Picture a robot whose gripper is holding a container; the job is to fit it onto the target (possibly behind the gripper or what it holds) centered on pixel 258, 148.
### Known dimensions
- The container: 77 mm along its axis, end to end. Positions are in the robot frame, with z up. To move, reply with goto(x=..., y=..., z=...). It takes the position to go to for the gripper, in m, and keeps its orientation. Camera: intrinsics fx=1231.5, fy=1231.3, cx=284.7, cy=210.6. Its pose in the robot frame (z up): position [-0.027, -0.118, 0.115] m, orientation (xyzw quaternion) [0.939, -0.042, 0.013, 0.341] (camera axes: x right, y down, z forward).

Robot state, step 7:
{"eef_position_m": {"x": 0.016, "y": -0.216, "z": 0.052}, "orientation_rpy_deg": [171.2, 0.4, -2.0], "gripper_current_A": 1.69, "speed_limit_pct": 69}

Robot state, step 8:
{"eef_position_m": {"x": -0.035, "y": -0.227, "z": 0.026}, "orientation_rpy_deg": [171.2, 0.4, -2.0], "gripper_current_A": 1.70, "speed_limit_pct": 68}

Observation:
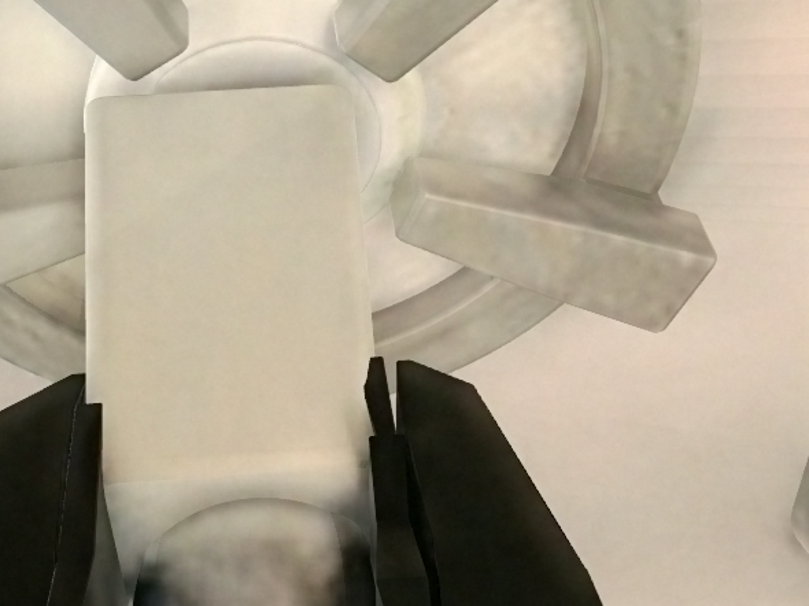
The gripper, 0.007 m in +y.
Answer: goto(x=-0.035, y=-0.220, z=0.026)

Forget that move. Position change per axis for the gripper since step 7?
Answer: {"x": -0.051, "y": -0.011, "z": -0.026}

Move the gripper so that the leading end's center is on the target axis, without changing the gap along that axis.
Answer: goto(x=-0.030, y=-0.228, z=0.026)
